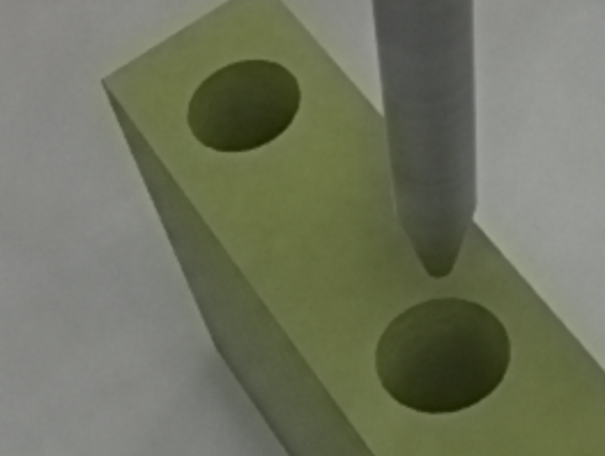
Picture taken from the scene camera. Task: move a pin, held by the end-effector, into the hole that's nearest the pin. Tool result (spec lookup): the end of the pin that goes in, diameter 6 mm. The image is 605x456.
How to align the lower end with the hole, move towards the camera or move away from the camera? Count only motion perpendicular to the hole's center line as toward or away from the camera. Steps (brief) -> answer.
Lower end at [439, 269], hole at [441, 354]
Gap along the axis ≈ 1.6 mm
Pushed straight in, it lands at [440, 281]
Its miss has a component of 72.5 px away from the camera
Scale that way ≈ 10.89 px/mm
Offset = 72.5 / 10.89 = 6.7 mm
So: Towards

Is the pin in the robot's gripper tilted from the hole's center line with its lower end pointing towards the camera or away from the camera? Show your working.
Lower end at [439, 269]
20 mm back along its center line: [425, 53]
If it were straight, that would be at [420, 75]
The difference has a component of 22.0 px away from the camera
At about 12.33 px/mm, that's 22.0 / 12.33 = 1.8 mm
Its tail end leans asin(1.8 / 20) = 5° that way, so its lower end points towards the camera
So: Towards

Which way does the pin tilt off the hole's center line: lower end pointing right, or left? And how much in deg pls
1° left
